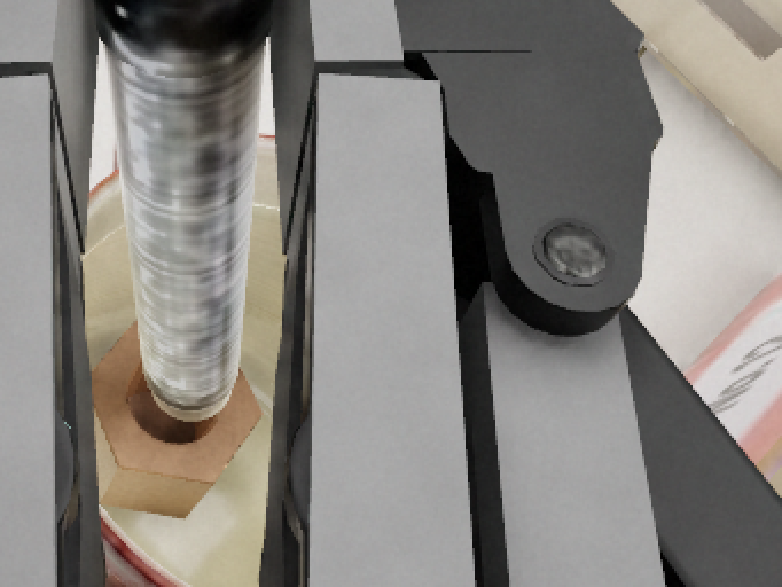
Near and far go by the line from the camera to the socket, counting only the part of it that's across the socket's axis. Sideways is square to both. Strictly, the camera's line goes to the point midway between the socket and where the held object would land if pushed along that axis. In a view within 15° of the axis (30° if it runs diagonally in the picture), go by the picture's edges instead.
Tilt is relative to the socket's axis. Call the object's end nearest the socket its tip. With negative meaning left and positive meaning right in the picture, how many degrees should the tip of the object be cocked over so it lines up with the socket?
-12°
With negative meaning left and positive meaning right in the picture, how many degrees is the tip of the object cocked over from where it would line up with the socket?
12°
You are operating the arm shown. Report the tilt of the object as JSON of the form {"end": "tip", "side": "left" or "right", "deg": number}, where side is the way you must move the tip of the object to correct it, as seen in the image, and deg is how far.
{"end": "tip", "side": "left", "deg": 12}
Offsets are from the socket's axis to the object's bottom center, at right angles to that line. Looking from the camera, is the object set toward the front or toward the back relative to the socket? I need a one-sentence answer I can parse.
It is set toward the front.
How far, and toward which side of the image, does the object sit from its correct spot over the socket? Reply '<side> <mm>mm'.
right 1.7mm
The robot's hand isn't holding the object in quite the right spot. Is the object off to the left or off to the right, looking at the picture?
It's off to the right.
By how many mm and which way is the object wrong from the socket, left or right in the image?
1.7 mm right
